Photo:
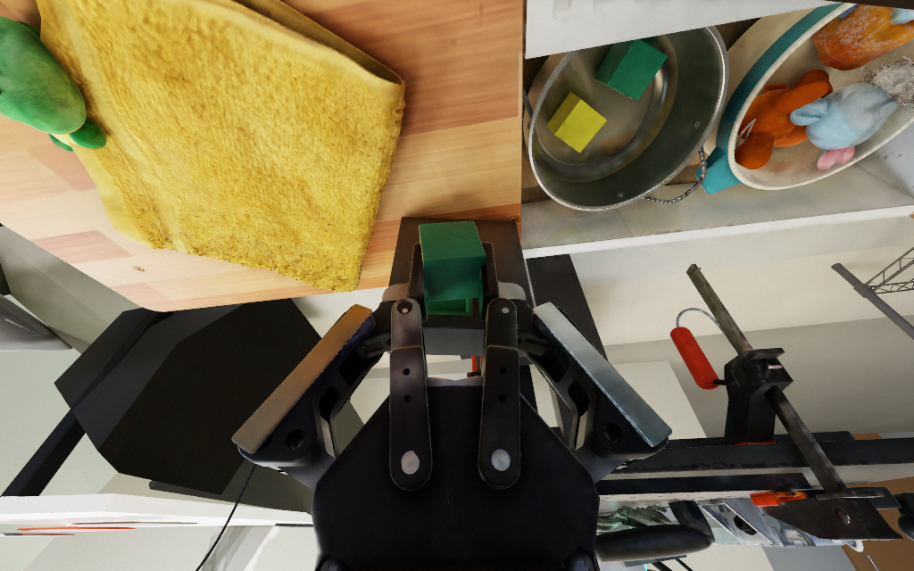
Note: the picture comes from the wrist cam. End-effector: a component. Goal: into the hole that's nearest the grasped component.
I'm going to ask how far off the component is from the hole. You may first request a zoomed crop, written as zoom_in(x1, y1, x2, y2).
zoom_in(370, 190, 520, 340)
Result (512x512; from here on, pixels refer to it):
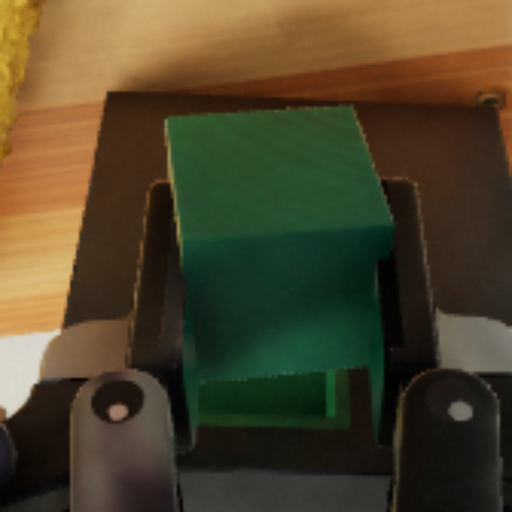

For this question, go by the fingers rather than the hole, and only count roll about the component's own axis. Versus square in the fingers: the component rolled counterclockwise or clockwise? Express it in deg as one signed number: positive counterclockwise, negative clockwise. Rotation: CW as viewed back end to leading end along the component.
+8.3

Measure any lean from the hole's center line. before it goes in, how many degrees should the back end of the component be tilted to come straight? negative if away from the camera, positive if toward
+4.0°

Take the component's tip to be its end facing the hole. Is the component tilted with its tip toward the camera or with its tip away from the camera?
It's tilted 4.0° with its tip toward the camera.

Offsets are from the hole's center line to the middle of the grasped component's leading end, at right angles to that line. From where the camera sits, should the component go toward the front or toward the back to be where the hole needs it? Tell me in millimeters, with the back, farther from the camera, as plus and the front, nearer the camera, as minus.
+5.9 mm

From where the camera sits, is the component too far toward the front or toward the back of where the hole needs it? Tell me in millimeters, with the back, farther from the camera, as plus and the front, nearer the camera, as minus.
-5.9 mm

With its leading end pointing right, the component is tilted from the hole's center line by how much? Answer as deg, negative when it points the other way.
+1.0

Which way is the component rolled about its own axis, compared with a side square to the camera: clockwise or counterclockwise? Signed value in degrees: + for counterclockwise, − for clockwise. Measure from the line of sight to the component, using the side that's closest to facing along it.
+9.3

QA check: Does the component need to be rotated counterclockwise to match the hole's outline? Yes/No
No

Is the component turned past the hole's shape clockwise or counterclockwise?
counterclockwise

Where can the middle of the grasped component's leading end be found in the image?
(270, 310)

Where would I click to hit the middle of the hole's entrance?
(246, 342)

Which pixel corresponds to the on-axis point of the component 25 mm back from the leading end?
(273, 189)

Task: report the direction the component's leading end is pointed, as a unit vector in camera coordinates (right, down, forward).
[-0.04, 0.69, 0.72]

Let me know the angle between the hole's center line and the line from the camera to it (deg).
39.0°

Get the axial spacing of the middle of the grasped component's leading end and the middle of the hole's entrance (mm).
16.0 mm

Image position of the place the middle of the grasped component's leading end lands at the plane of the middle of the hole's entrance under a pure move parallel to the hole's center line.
(267, 369)

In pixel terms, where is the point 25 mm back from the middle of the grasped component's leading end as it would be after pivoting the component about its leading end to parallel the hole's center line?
(276, 197)
